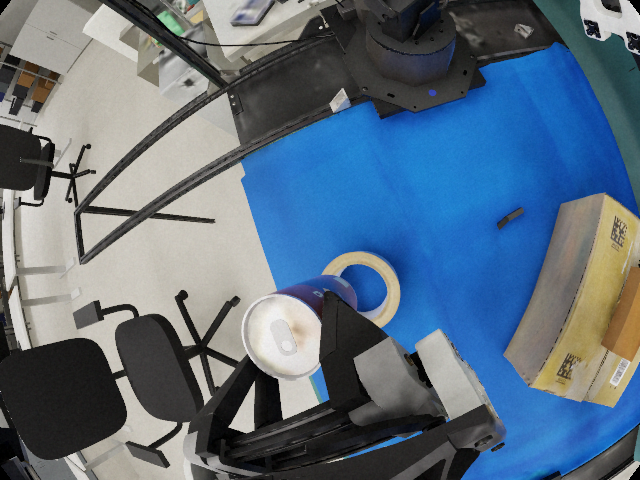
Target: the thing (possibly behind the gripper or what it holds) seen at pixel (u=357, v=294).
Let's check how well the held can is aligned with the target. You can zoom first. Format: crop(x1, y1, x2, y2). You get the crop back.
crop(260, 230, 410, 380)
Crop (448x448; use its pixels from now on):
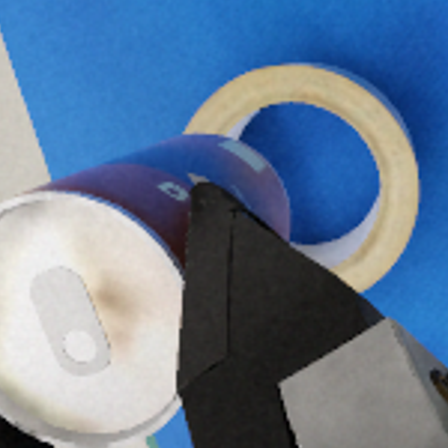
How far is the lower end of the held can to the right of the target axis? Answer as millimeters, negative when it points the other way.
-10
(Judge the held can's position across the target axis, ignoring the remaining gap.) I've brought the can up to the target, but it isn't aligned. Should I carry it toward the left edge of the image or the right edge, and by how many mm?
The right edge, 10 mm
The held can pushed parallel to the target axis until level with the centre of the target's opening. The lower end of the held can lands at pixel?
(267, 161)
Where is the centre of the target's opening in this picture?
(290, 191)
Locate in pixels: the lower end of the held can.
(208, 215)
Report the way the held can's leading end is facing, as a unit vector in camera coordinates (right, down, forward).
[0.29, 0.02, 0.96]
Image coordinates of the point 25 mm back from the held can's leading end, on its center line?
(184, 234)
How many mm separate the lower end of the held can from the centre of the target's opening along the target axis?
Unclear from nearly end-on: about 97 to 133 mm. A side view would settle it.
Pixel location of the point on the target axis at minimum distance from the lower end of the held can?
(240, 258)
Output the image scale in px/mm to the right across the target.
2.3
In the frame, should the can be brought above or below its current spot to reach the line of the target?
Below
